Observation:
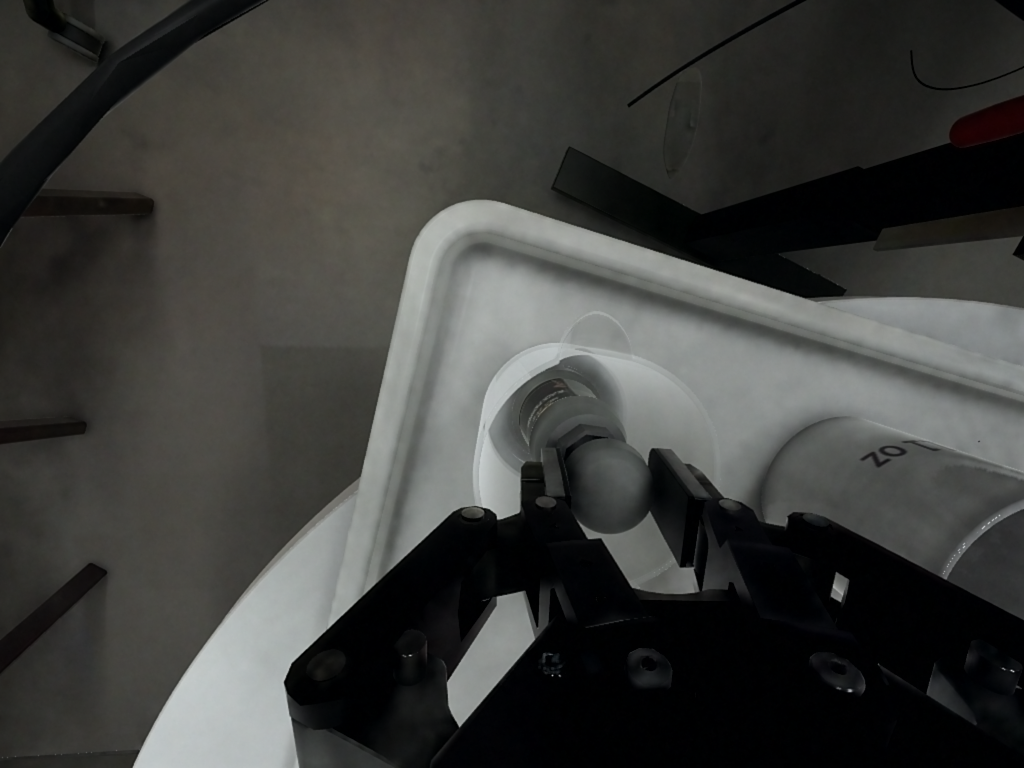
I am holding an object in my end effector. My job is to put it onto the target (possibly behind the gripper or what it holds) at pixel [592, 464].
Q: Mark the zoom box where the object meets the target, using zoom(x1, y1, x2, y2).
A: zoom(500, 420, 680, 600)
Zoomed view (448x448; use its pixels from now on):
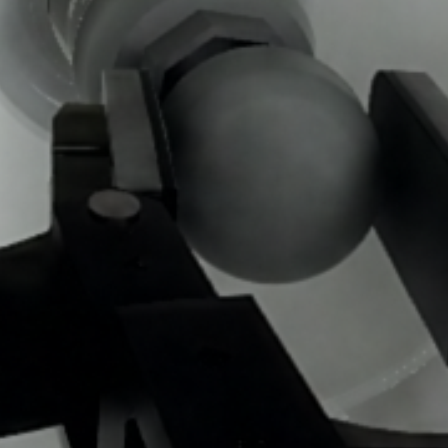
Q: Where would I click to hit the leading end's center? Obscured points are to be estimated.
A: (261, 157)
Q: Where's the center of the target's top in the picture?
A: (229, 109)
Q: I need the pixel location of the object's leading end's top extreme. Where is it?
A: (262, 45)
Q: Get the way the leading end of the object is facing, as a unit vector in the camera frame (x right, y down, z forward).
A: [0.00, -0.07, 1.00]
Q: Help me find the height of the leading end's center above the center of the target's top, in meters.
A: 0.0051
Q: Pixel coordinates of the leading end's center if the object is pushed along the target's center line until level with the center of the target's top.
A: (251, 143)
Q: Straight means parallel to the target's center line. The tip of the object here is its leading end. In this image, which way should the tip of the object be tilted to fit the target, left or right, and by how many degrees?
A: Left, 5 degrees
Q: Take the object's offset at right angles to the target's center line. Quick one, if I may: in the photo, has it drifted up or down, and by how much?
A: Down, 5.1 mm
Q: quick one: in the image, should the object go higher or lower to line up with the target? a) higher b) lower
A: a
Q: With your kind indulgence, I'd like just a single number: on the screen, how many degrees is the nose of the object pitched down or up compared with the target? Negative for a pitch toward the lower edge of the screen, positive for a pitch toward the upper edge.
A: -7°
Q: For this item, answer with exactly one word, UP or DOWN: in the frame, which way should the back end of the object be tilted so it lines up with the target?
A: DOWN
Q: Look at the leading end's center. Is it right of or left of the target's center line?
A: Right
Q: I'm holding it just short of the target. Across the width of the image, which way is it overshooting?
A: To the right.
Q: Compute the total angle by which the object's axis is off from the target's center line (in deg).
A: 9
